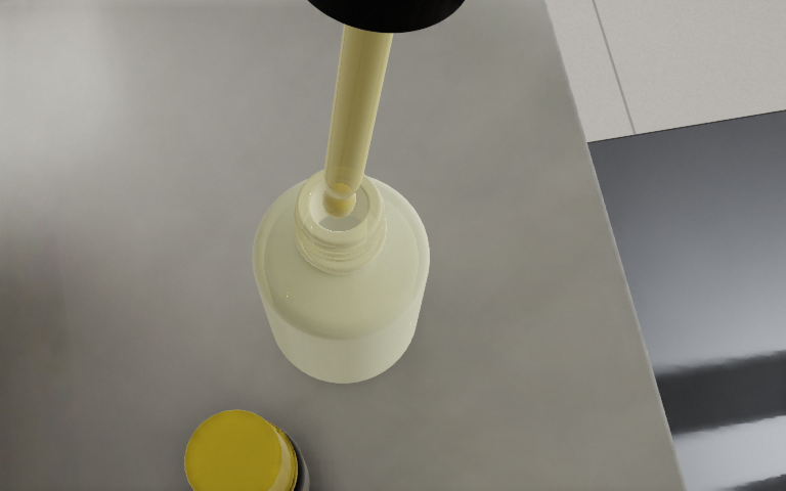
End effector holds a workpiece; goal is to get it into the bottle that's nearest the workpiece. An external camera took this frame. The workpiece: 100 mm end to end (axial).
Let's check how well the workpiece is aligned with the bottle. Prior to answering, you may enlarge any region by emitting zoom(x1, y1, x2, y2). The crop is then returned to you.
zoom(280, 150, 470, 340)
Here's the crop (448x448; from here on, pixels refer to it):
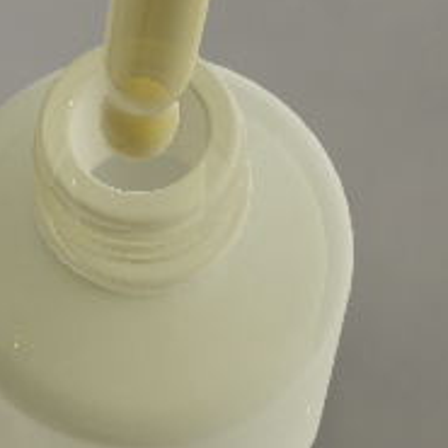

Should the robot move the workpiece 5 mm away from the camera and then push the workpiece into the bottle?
No. Tilt the workpiece's upper end 6 degrees left and 6 degrees toward the camera, pivoting on its leading end. Then make that move, and slide it straight in.

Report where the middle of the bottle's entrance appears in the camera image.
(138, 126)

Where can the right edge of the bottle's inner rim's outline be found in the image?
(207, 124)

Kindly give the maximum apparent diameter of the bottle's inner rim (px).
136

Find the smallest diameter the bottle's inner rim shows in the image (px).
124

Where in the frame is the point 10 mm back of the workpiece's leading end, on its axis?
(146, 71)

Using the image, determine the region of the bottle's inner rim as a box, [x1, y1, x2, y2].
[71, 65, 205, 190]

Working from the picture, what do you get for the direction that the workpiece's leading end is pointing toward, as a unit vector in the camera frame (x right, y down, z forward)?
[-0.14, 0.46, 0.88]

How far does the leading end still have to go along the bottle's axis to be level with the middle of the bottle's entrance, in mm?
9 mm

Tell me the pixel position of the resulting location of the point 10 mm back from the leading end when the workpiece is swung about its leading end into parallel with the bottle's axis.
(132, 84)

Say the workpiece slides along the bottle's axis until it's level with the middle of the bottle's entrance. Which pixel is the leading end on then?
(137, 182)

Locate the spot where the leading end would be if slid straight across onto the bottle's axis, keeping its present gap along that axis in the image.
(136, 81)

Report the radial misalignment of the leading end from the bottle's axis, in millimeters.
5
